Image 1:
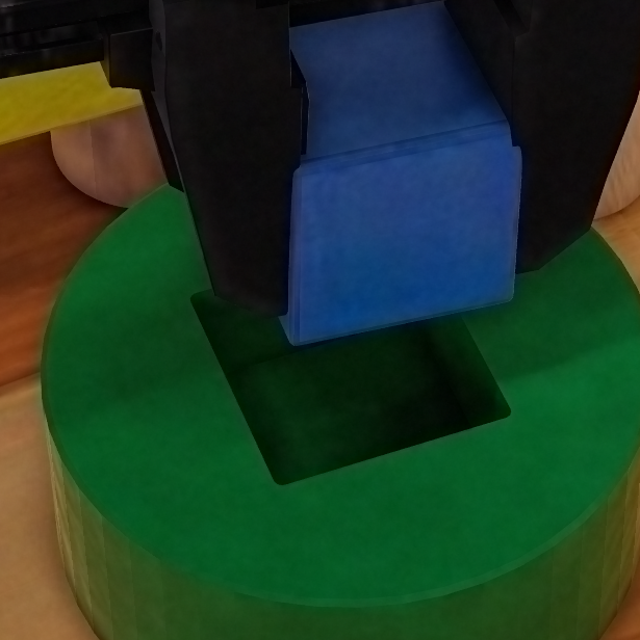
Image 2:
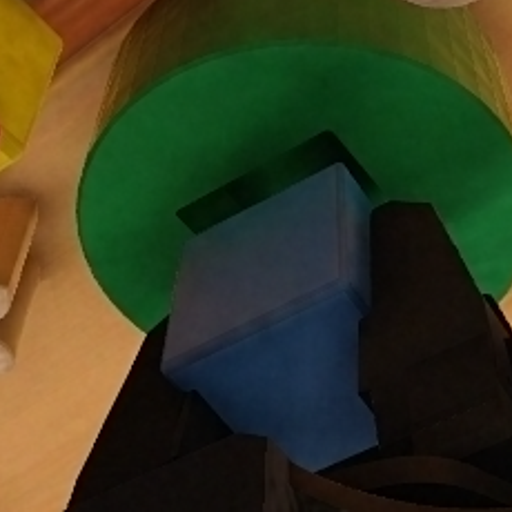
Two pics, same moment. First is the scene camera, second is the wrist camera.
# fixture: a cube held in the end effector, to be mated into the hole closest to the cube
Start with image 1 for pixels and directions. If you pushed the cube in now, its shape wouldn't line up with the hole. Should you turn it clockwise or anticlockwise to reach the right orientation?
Turn it anticlockwise.
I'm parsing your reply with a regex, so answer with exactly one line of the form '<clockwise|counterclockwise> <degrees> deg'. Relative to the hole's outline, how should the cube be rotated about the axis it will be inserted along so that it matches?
counterclockwise 3 deg
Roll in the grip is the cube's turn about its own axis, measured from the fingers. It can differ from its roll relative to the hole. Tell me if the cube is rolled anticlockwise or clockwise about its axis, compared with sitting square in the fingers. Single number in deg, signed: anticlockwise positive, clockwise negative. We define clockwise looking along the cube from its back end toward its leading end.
1
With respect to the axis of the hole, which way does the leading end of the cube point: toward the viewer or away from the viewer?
toward
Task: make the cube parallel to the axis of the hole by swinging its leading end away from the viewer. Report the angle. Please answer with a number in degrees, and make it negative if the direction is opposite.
6
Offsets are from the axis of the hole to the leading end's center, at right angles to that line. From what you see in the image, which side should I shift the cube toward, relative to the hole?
The left
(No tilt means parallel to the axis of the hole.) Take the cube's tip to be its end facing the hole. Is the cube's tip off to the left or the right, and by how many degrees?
The left, 2°
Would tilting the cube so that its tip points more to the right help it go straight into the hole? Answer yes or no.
yes
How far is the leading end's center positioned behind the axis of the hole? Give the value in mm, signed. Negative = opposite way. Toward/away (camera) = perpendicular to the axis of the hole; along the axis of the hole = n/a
5
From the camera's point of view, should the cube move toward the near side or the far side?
Toward the near side.
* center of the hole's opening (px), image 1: (348, 354)
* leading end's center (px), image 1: (364, 246)
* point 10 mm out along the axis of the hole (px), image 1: (347, 302)
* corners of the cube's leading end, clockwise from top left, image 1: (219, 190), (433, 148), (515, 304), (291, 351)
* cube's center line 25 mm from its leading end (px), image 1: (369, 91)
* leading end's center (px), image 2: (312, 268)
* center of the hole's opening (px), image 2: (307, 234)
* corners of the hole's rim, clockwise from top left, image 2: (173, 212), (329, 128), (436, 255), (288, 326)
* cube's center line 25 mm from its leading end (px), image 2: (312, 383)
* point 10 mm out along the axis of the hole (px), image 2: (307, 276)
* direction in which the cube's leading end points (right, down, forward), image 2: [-0.04, -0.50, 0.87]
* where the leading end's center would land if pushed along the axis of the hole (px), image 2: (312, 208)
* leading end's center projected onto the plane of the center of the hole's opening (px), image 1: (365, 321)
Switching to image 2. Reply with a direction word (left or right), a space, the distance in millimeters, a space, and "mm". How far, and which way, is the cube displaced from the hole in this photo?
right 1 mm
